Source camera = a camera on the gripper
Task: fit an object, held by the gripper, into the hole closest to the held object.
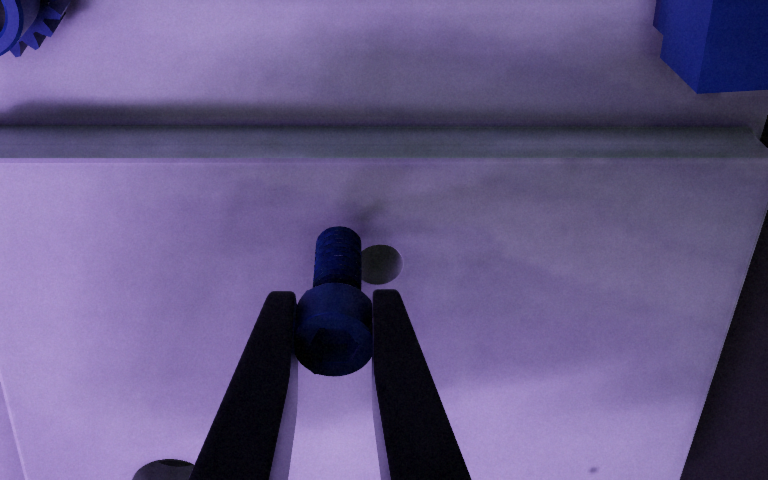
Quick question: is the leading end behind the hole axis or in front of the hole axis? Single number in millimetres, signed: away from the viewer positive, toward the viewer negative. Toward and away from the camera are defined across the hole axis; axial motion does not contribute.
-9.7
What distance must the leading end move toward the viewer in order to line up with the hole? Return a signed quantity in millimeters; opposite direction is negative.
-9.7
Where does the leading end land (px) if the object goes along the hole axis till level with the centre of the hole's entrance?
[337, 226]
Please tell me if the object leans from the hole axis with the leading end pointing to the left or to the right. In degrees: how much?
right, 4°
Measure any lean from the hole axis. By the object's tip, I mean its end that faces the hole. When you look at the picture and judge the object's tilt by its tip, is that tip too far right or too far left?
The tip is too far right.
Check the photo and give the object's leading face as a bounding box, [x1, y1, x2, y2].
[316, 223, 361, 262]
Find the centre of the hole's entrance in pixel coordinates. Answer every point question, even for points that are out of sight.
[379, 265]
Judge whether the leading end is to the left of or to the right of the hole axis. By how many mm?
left, 6.9 mm
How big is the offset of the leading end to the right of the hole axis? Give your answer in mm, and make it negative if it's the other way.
-6.9
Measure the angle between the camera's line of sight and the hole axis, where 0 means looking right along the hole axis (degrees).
34°
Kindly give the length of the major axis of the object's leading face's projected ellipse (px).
45 px
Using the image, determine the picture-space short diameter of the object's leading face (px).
38 px
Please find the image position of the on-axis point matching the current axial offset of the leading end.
[381, 282]
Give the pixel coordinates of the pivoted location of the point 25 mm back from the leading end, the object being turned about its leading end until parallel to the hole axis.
[346, 330]
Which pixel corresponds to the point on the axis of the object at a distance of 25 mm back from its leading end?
[334, 330]
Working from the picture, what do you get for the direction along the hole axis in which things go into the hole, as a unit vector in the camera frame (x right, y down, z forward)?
[-0.09, -0.53, 0.84]
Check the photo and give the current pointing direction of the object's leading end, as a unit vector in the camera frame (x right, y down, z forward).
[-0.01, -0.54, 0.84]
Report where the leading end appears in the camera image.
[338, 243]
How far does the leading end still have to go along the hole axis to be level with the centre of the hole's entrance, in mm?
5.7 mm
